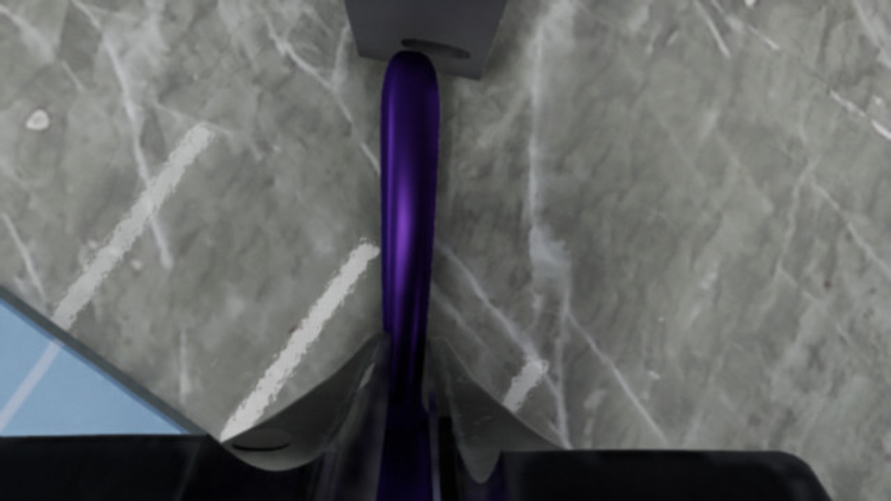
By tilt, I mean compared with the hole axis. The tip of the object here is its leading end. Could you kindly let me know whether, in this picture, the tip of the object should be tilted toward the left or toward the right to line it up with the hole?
The tip should be tilted toward the right.
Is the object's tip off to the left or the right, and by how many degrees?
The left, 9°
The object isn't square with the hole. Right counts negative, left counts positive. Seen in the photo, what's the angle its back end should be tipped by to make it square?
9°
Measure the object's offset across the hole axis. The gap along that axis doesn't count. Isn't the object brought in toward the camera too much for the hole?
Yes
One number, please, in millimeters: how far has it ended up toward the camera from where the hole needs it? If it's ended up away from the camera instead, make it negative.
+11.6 mm
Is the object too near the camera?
Yes
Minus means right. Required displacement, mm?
-7.3 mm
